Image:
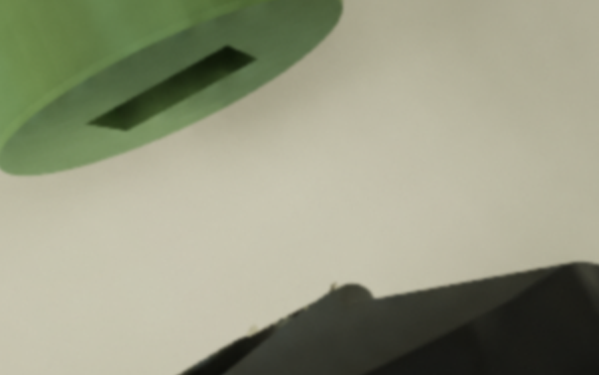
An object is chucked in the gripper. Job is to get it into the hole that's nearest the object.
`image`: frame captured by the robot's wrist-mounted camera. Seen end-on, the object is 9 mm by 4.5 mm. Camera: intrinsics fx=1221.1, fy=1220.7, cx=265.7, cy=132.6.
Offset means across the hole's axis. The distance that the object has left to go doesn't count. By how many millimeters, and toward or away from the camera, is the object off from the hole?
4.2 mm away from the camera.

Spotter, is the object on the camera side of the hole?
No

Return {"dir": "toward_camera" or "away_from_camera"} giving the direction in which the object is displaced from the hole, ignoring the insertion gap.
{"dir": "away_from_camera"}

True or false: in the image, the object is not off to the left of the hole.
True

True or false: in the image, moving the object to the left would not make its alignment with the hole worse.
True

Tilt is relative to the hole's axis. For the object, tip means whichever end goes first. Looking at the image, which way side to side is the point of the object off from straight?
Left

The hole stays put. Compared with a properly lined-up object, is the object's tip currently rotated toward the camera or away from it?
The tip is rotated 11° toward the camera.

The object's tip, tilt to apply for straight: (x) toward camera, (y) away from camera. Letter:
y
